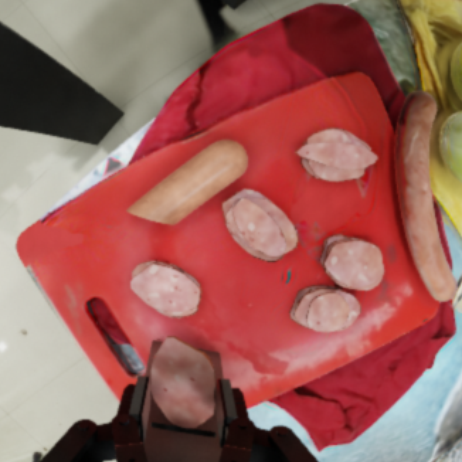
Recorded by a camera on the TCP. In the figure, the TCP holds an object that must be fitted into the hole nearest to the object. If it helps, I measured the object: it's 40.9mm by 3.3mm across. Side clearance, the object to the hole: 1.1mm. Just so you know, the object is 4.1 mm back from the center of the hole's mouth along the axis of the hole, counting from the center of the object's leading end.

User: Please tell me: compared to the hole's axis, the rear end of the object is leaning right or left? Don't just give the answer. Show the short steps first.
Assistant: Leading end at (184, 427)
50 mm back along its center line: (181, 360)
If it were straight, that would be at (201, 361)
The difference has a component of 19.8 px left
At about 1.79 px/mm, that's 19.8 / 1.79 = 11.1 mm
Its rear end leans asin(11.1 / 50) = 13° that way, so its leading end points right
So: Left

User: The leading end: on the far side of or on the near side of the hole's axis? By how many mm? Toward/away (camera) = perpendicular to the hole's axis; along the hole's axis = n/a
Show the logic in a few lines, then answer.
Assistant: Leading end at (184, 427), hole at (183, 430)
Gap along the axis ≈ 4.1 mm
Pushed straight in, it lands at (183, 431)
Its miss has a component of 1.7 px to the near side
Scale that way ≈ 1.01 px/mm
Offset = 1.7 / 1.01 = 1.7 mm
So: 1.7 mm to the near side

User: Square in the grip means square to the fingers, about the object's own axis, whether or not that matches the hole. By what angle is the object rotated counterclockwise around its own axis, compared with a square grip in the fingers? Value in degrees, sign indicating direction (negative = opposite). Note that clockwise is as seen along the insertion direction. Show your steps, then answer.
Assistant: Across its leading end, its midline runs from (173, 424) to (196, 429)
Square in the fingers, that would run from (172, 427) to (196, 427)
So it's rolled about 19° clockwise
So: -19

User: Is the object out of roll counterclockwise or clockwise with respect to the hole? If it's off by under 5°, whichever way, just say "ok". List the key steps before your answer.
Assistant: Across its leading end, its midline runs from (173, 424) to (196, 429)
Matched to the hole, that would run from (172, 427) to (196, 427)
So it's rolled about 18° clockwise
So: Clockwise

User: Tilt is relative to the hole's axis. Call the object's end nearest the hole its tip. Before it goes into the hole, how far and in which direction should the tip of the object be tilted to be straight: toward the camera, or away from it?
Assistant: 3° toward the camera

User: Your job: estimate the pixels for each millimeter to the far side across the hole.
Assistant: 1.0

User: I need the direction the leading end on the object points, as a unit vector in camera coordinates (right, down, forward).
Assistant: [0.00, 0.93, 0.38]
